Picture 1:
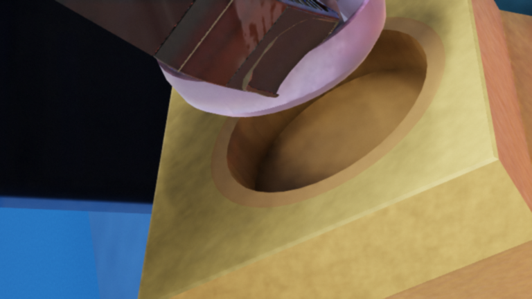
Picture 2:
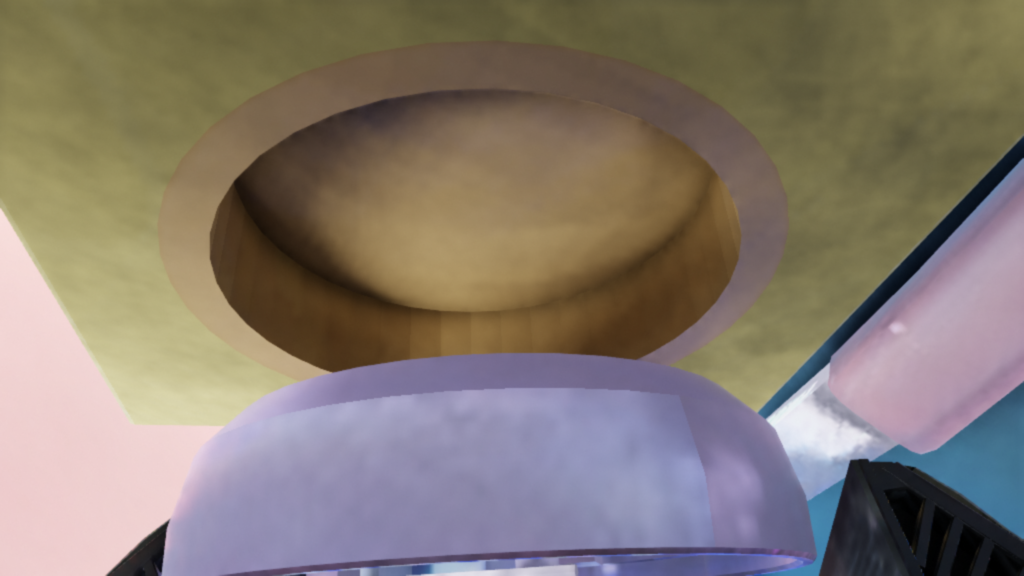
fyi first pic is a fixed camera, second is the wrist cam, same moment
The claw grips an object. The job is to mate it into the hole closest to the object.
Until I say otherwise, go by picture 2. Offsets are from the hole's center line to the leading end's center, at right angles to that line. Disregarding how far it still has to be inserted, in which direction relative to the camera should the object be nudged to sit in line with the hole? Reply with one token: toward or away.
away

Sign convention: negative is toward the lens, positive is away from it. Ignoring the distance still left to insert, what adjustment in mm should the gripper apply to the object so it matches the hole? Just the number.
0.7

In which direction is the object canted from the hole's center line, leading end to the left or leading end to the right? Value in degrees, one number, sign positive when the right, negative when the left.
0

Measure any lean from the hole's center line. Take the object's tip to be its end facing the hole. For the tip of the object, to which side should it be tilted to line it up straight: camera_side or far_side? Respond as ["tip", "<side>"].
["tip", "far_side"]

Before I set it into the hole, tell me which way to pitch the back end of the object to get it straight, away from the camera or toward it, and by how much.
Toward the camera by 10°

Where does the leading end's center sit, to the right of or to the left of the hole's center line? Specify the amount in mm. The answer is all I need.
right, 0.4 mm
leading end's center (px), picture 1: (285, 56)
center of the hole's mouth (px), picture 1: (323, 107)
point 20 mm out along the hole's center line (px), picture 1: (288, 56)
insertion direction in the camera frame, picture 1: [0.52, 0.69, 0.51]
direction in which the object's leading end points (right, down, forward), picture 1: [0.36, 0.76, 0.54]
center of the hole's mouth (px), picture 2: (480, 282)
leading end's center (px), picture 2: (488, 429)
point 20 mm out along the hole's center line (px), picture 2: (484, 429)
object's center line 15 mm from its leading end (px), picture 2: (493, 570)
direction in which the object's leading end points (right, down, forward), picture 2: [-0.05, -0.92, 0.39]
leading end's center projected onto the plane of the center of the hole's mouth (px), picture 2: (483, 278)
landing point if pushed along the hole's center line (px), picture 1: (321, 108)

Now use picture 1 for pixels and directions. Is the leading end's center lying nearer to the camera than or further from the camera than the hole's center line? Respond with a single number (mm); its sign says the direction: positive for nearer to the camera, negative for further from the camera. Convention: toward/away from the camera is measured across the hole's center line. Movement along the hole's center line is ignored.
-0.5

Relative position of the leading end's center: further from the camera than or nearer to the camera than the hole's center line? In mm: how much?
further, 0.5 mm
